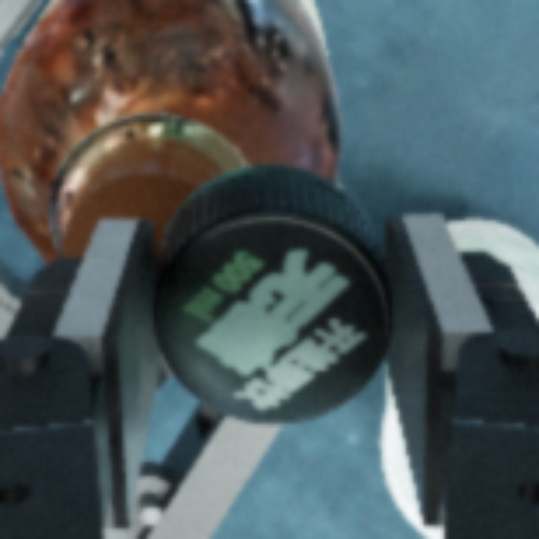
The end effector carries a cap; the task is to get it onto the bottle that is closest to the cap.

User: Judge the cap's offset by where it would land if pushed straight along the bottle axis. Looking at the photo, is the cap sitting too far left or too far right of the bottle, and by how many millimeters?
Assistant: Too far right, 16.8 mm

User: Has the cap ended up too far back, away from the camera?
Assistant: No
